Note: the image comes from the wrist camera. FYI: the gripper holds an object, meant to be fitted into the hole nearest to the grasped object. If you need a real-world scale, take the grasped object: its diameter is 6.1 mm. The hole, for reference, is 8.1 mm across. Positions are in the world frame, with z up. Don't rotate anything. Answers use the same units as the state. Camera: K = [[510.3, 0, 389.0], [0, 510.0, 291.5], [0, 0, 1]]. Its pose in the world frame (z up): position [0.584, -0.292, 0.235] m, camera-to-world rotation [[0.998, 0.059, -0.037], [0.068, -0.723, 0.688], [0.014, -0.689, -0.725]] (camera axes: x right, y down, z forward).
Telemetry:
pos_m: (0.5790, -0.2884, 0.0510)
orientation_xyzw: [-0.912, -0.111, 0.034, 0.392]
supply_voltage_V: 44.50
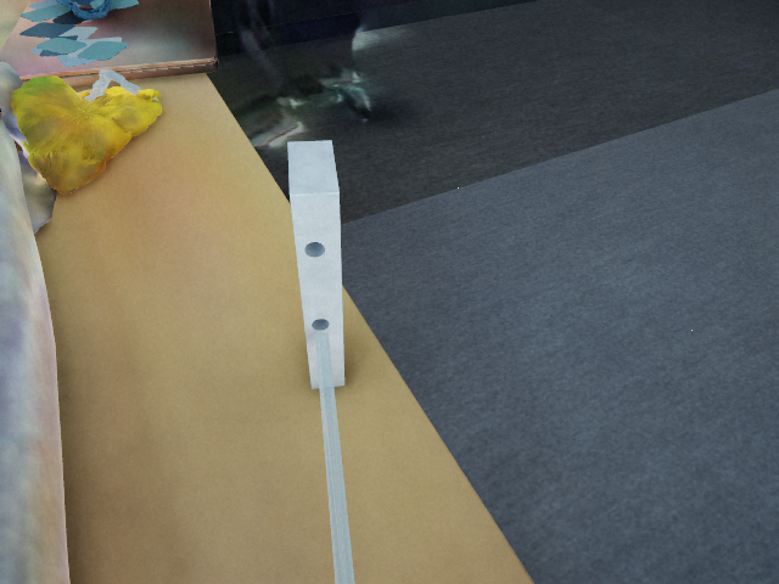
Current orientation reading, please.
[-0.912, -0.111, 0.034, 0.392]

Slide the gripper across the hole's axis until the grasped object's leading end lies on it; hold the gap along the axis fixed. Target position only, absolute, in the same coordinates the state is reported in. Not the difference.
(0.5789, -0.2884, 0.0546)
